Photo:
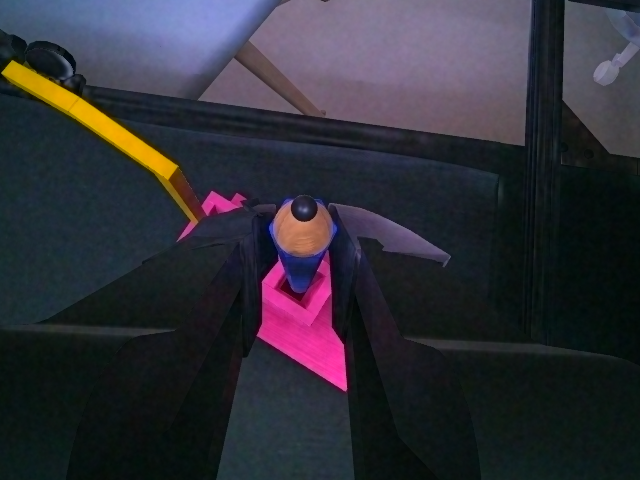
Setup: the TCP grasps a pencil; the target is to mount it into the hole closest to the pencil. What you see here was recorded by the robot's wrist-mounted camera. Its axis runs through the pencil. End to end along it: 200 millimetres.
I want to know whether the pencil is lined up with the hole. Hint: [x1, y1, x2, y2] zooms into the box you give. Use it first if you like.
[250, 220, 350, 320]
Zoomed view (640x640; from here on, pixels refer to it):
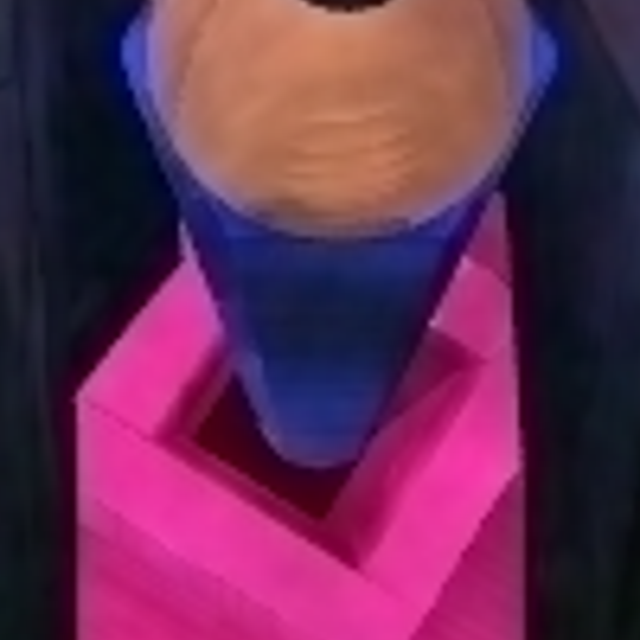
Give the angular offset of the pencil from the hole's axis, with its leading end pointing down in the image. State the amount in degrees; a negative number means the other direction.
-1
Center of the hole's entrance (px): (320, 401)
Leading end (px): (320, 404)
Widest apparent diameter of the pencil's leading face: 127 px
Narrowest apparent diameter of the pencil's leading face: 126 px
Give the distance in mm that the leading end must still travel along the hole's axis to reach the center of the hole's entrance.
Hard to tell when looking along the axis: about 0 to 12 mm. A look from the side would settle it.
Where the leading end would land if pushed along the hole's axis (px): (318, 407)
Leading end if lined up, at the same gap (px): (322, 398)
